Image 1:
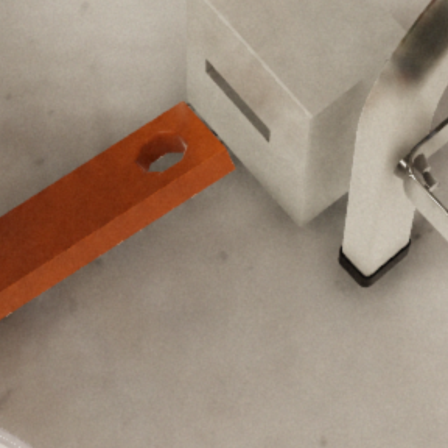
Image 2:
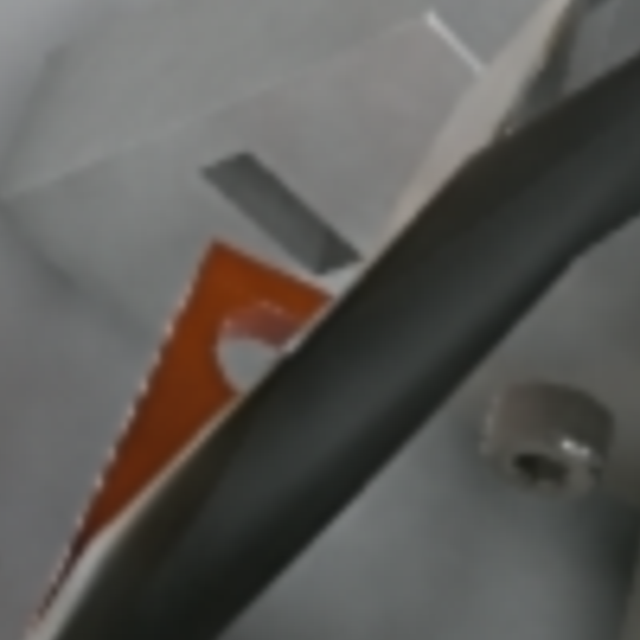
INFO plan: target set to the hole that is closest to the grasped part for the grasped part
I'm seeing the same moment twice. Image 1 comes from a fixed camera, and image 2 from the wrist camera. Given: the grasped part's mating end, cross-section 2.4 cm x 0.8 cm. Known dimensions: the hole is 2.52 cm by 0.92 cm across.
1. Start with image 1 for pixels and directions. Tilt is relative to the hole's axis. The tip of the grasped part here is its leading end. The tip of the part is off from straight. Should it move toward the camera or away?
away
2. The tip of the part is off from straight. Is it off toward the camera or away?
toward
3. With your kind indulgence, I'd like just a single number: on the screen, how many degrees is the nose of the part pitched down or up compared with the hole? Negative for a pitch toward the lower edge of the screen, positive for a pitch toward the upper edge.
-5°
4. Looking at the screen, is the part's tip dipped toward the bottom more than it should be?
Yes
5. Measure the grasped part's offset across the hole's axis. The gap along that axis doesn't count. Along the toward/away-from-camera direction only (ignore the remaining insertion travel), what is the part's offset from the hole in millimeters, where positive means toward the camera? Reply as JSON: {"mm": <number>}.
{"mm": 2.5}
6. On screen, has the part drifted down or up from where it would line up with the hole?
Down
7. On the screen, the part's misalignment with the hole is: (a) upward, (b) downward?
(b) downward
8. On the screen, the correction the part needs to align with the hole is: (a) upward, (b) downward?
(a) upward
